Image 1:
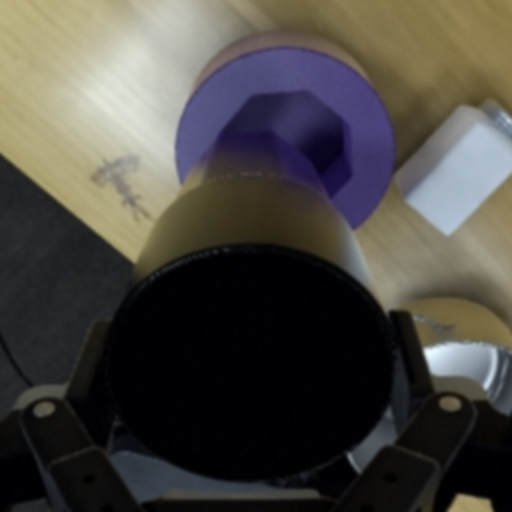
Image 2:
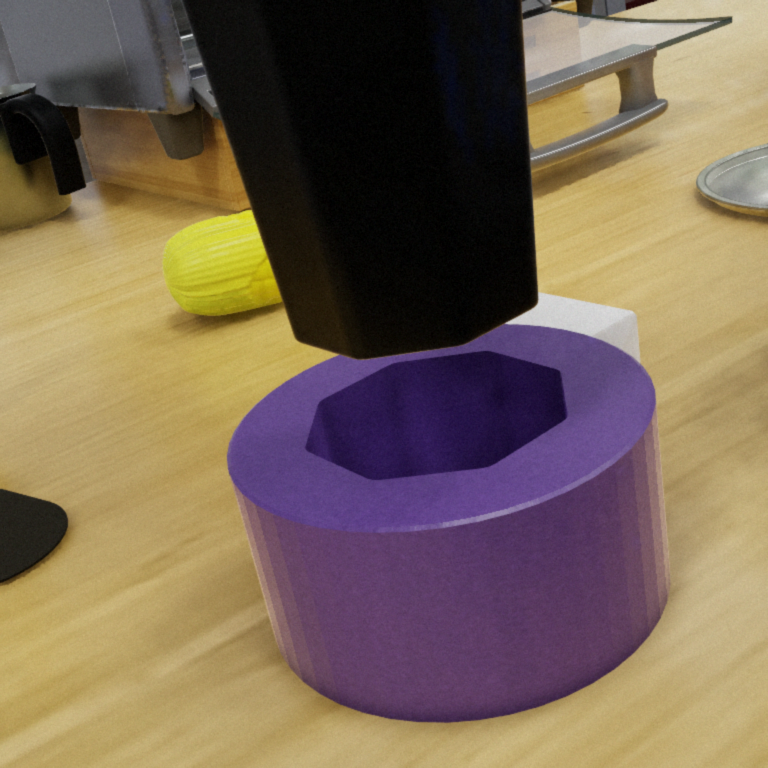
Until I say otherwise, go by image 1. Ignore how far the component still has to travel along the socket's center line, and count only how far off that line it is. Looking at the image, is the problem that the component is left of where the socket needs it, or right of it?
It's left of it.

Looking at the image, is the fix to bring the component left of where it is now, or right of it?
The fix is to bring it right.

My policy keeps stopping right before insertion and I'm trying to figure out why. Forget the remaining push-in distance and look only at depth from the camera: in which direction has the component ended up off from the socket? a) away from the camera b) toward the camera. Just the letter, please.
a
